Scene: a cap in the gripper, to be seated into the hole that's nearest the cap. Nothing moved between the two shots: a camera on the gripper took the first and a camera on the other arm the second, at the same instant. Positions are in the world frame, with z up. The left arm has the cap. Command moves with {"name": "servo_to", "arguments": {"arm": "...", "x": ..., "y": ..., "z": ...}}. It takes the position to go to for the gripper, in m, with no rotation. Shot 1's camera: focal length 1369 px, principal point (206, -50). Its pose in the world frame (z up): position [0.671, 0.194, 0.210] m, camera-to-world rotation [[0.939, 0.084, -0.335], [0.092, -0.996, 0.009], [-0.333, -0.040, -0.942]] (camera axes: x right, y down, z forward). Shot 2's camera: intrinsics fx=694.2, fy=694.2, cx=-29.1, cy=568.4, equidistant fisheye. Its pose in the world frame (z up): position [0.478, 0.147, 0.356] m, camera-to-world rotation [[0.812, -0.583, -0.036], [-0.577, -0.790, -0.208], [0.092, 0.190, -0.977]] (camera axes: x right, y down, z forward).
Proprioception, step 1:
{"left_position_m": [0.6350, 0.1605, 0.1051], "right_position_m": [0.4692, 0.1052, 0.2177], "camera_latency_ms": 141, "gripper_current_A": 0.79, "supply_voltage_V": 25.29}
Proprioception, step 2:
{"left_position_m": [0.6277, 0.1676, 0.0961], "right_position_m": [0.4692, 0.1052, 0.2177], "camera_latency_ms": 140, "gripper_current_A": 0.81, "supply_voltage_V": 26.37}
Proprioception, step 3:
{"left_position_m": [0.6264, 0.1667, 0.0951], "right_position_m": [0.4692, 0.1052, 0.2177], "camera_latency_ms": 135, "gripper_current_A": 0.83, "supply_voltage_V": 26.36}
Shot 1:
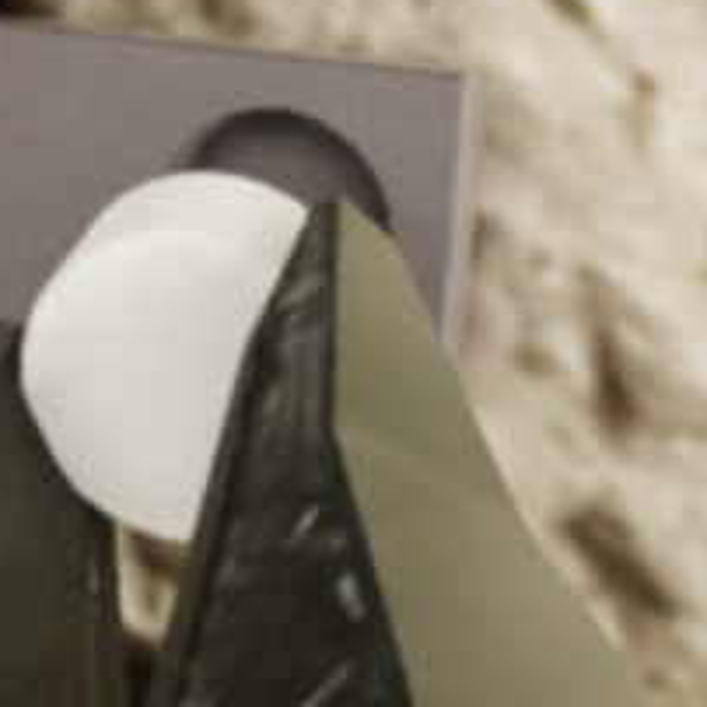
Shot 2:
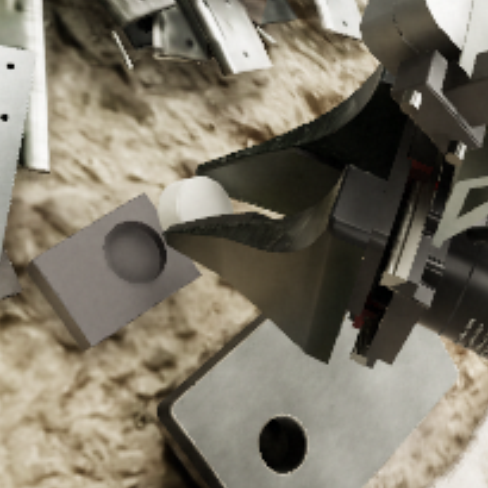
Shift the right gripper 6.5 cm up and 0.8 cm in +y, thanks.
{"name": "servo_to", "arguments": {"arm": "right", "x": 0.4692, "y": 0.1132, "z": 0.2827}}
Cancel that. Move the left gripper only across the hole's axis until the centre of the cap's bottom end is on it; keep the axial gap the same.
{"name": "servo_to", "arguments": {"arm": "left", "x": 0.6172, "y": 0.1660, "z": 0.0951}}
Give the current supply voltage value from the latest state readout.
26.36 V
